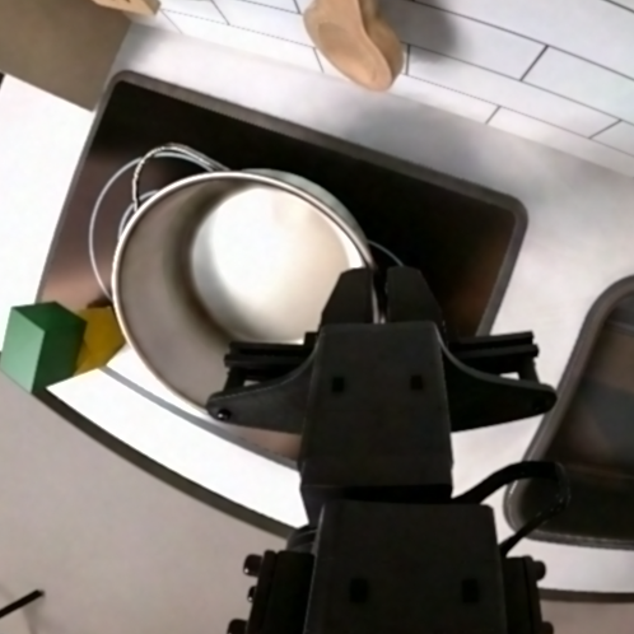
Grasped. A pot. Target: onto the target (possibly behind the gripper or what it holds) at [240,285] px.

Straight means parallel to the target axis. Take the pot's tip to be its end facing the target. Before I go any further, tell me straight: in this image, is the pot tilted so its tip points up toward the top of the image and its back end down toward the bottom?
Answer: Yes
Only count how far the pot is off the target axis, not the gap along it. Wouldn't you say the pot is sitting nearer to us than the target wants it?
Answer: Yes
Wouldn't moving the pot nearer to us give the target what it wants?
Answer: No
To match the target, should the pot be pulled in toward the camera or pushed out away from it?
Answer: Pushed out
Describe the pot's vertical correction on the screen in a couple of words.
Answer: Move it down
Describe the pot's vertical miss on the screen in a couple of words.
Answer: Too far up
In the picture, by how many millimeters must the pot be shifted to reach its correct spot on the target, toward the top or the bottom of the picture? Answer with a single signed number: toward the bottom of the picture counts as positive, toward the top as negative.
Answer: +3 mm
